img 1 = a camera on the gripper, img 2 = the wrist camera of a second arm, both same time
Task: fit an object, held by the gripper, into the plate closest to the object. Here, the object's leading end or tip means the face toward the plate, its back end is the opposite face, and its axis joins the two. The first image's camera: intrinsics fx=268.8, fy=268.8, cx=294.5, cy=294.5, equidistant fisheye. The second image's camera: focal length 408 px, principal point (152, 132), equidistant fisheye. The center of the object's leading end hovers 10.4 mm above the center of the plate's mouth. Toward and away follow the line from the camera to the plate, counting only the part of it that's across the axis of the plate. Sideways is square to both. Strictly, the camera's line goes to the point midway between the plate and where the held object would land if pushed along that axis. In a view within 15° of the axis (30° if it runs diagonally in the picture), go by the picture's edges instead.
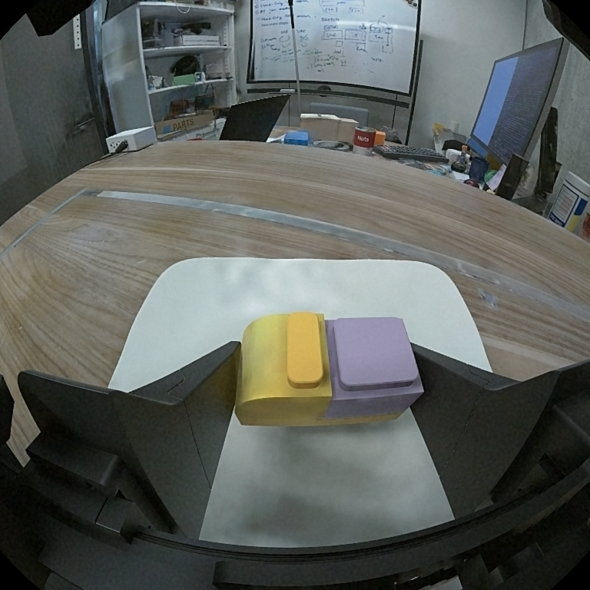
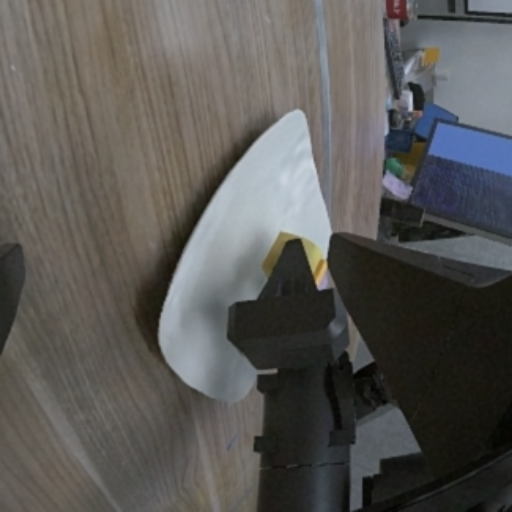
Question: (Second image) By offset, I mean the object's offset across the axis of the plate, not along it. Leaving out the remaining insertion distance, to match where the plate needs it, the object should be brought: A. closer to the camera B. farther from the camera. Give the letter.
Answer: A

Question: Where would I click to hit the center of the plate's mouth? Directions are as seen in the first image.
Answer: (309, 414)

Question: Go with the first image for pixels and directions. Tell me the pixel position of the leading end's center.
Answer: (319, 390)

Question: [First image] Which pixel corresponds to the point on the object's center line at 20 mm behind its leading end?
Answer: (324, 368)

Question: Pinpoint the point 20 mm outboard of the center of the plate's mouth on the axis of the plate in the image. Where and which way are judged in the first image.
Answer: (312, 399)

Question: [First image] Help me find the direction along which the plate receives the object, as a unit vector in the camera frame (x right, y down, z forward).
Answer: [-0.01, 0.68, 0.73]

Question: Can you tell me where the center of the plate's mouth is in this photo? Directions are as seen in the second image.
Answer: (262, 270)

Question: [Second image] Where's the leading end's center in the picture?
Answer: (279, 268)

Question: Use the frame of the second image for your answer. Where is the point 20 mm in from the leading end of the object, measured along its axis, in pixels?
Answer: (301, 275)

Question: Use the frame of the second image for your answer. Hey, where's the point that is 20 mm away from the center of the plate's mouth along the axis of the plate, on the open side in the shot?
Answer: (284, 278)

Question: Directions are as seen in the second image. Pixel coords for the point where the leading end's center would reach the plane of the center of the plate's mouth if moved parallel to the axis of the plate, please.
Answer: (268, 264)

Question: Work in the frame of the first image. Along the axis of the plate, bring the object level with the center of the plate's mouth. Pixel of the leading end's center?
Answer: (317, 399)
